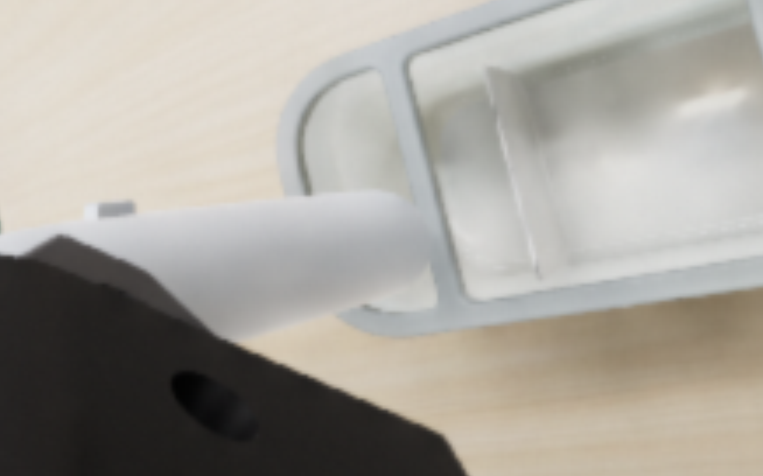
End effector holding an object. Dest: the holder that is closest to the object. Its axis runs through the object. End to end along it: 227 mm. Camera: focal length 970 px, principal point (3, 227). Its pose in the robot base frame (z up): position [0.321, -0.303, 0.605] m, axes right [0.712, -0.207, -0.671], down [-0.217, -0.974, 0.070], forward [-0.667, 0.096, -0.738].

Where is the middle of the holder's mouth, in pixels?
(356, 198)
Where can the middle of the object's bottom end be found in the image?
(379, 242)
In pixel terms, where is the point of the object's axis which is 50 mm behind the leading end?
(282, 261)
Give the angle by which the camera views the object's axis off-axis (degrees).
21°
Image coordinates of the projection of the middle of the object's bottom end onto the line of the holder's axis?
(304, 204)
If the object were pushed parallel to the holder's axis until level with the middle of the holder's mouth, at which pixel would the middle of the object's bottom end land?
(426, 232)
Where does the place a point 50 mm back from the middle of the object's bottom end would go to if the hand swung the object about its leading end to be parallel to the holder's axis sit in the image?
(281, 263)
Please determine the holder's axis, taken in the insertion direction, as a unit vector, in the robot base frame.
[0.00, 0.00, -1.00]
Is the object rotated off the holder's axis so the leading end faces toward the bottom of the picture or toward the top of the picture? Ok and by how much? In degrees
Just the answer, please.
0°
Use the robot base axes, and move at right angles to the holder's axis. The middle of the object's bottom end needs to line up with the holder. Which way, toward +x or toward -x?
-x
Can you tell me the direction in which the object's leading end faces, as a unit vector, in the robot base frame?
[-0.01, -0.01, -1.00]
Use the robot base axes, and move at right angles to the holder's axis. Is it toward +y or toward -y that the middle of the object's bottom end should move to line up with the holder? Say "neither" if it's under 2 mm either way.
+y
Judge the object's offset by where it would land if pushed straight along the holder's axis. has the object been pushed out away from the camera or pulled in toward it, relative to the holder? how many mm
pulled in toward the camera, 16.4 mm
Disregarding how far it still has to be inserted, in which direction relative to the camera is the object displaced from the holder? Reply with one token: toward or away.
toward
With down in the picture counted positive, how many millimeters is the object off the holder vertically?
11.9 mm
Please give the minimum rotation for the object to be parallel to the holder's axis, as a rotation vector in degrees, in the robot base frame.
[0, 0, 0]
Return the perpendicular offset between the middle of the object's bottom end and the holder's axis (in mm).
20.3 mm
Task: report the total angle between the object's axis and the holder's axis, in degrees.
1°
